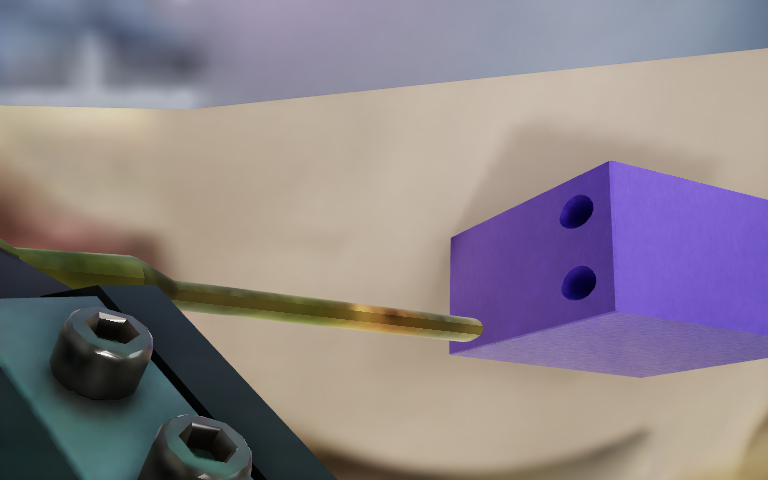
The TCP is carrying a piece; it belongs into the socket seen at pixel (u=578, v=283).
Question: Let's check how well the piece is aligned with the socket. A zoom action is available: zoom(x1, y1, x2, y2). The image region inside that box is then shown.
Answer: zoom(260, 70, 670, 480)
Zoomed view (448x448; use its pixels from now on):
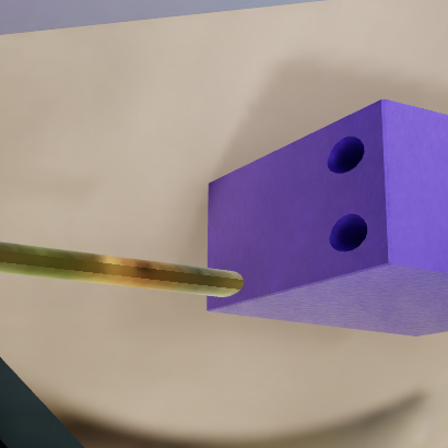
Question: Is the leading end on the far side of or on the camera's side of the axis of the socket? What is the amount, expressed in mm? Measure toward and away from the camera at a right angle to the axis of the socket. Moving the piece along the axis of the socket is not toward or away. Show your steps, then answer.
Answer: Leading end at (227, 284), socket at (347, 232)
Gap along the axis ≈ 21.3 mm
Pushed straight in, it lands at (356, 301)
Its miss has a component of 18.6 px towards the camera
Scale that way ≈ 4.45 px/mm
Offset = 18.6 / 4.45 = 4.2 mm
Answer: camera's side, 4.2 mm
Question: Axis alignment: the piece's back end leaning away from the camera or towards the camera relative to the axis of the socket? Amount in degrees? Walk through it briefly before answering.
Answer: If it were straight, the piece would be seen about 59° from end-on
It's seen about 46° from end-on
Its back end leans 59 - 46 = 13° towards the camera, so its leading end points away from the camera
Answer: towards, 13°
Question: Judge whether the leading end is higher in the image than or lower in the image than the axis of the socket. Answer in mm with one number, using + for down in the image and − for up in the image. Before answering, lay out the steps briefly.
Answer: Leading end at (227, 284), socket at (347, 232)
Gap along the axis ≈ 21.3 mm
Pushed straight in, it lands at (356, 301)
Its miss has a component of 66.5 px down in the image
Scale that way ≈ 7.01 px/mm
Offset = 66.5 / 7.01 = 9.5 mm
Answer: 9.5
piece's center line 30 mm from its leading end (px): (34, 259)
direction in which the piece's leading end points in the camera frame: [0.78, 0.16, 0.61]
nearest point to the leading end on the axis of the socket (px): (222, 211)
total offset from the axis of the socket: 10.4 mm
